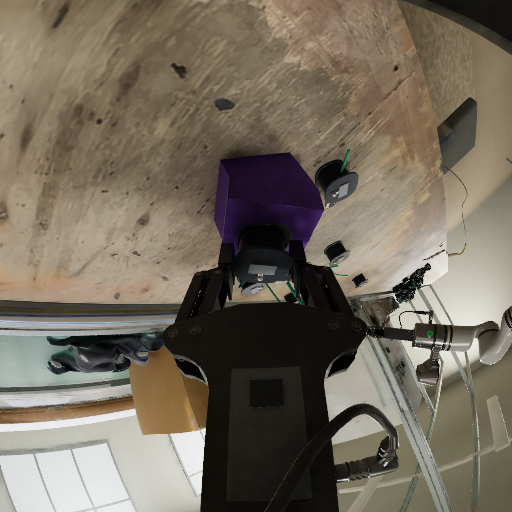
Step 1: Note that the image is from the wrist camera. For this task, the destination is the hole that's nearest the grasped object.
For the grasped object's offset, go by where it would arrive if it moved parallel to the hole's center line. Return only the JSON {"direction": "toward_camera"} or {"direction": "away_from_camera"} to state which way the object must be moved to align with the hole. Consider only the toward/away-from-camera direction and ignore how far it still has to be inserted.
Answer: {"direction": "away_from_camera"}
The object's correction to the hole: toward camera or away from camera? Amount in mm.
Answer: Away from camera, 2.0 mm.
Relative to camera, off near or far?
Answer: Near
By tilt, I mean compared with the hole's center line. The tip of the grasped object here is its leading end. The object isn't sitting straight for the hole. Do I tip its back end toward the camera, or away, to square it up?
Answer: Away
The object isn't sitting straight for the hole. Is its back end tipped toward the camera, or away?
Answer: Toward
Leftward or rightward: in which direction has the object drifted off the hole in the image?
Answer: Leftward
